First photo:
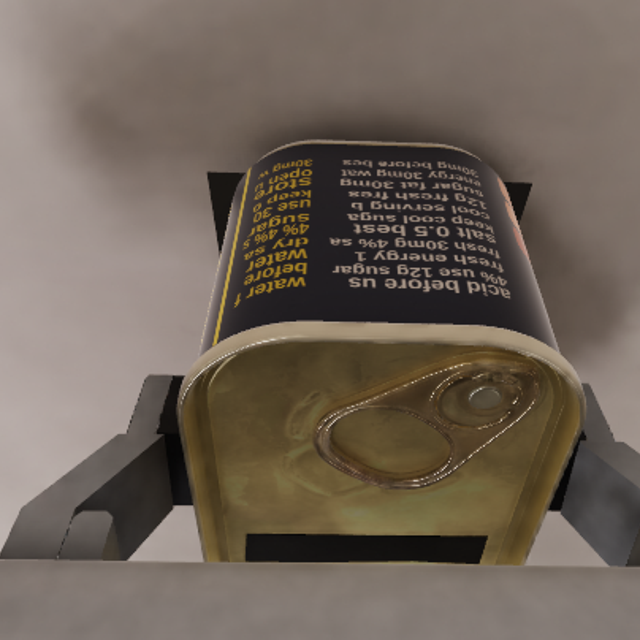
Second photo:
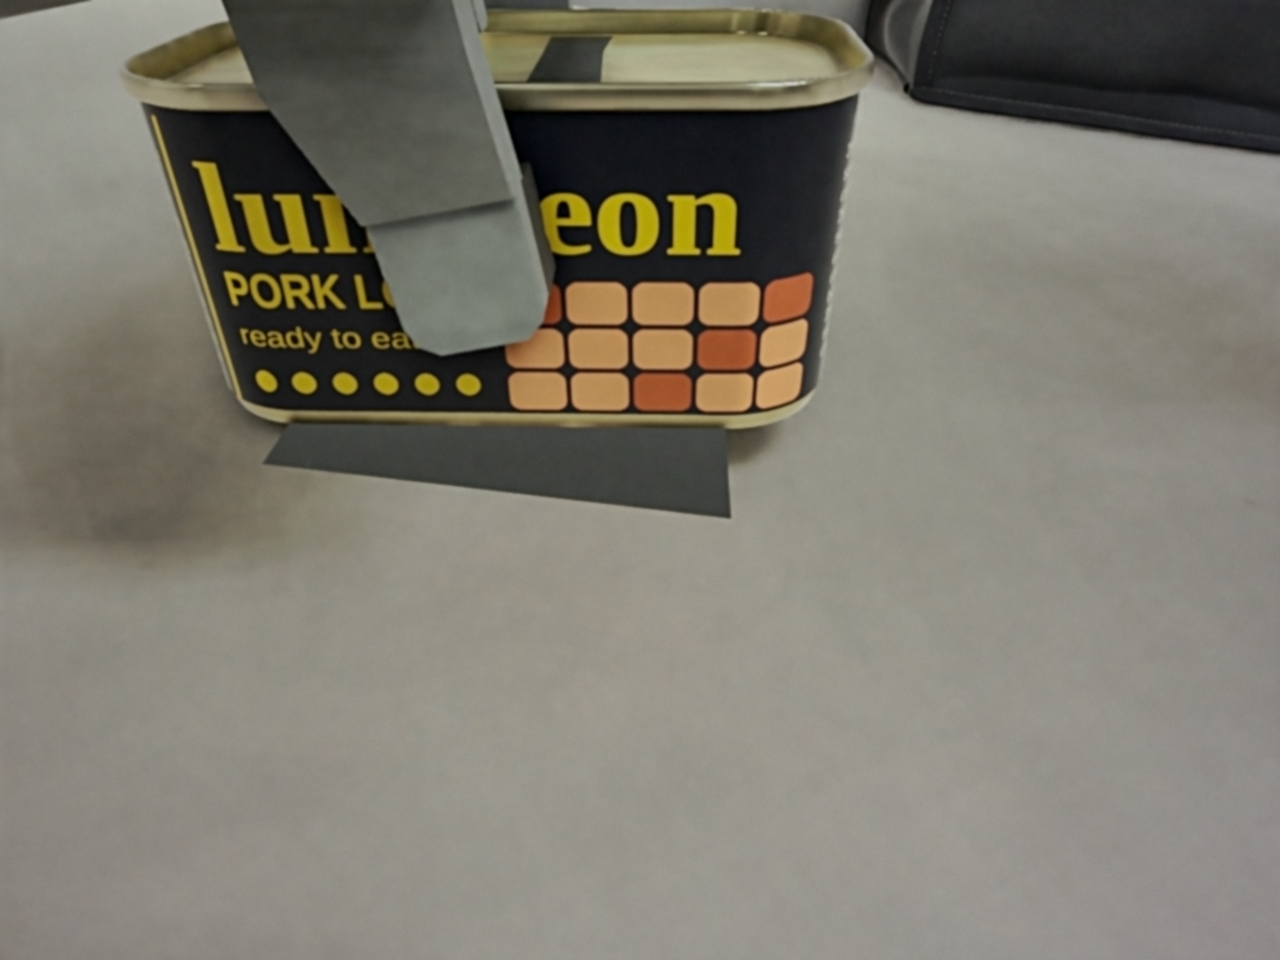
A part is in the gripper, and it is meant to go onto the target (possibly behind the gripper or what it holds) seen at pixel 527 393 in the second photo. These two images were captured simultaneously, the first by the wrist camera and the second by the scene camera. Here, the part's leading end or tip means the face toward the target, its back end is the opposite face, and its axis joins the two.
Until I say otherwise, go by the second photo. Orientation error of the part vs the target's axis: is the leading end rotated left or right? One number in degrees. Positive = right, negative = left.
8
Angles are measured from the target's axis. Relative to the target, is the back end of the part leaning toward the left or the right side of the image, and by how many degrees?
Toward the left side, 8 degrees
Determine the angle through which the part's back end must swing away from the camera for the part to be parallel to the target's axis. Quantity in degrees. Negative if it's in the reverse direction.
-1
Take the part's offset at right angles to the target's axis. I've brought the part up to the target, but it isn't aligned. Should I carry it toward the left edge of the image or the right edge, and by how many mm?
The left edge, 1 mm
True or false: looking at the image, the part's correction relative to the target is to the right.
False
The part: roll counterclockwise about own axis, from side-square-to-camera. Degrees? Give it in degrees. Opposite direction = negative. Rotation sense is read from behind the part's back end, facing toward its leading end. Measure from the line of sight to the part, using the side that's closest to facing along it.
-9
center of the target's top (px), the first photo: [359, 294]
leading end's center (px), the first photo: [361, 321]
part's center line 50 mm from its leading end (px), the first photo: [367, 539]
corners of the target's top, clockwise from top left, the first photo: [206, 170], [534, 181], [468, 381], [233, 375]
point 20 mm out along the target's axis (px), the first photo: [360, 370]
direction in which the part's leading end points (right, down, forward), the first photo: [0.00, -0.66, 0.75]
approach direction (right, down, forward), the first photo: [0.00, -0.76, 0.65]
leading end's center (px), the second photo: [534, 357]
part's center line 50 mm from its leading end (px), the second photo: [508, 42]
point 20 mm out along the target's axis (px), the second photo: [534, 288]
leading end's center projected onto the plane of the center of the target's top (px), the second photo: [531, 393]
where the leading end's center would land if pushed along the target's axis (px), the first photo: [361, 296]
